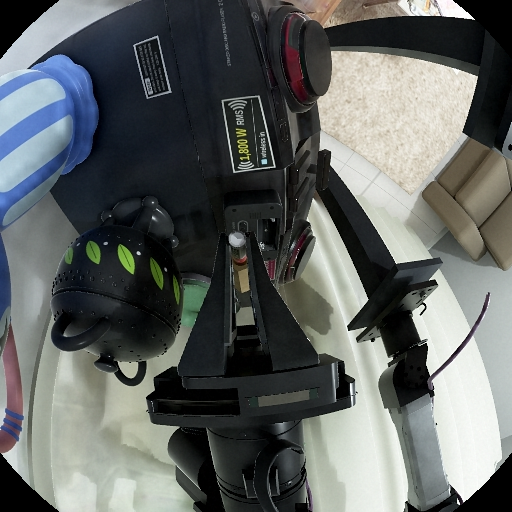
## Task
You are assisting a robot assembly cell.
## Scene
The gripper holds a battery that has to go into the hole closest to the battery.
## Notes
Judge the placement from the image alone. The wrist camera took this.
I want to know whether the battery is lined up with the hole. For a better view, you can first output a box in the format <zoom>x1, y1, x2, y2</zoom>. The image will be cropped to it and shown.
<zoom>190, 180, 290, 280</zoom>
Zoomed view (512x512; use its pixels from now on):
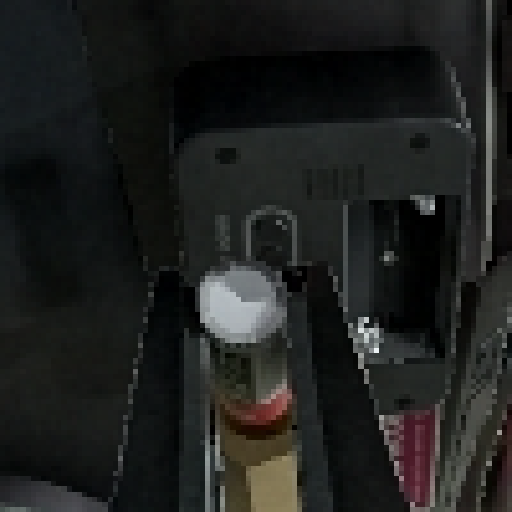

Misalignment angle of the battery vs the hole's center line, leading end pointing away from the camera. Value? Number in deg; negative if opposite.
14

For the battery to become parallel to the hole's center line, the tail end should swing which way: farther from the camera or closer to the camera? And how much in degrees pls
14 degrees farther
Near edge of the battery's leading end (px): (259, 426)
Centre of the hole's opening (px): (259, 397)
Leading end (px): (255, 393)
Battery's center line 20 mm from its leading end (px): (250, 358)
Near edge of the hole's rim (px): (264, 439)
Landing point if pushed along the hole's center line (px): (256, 396)
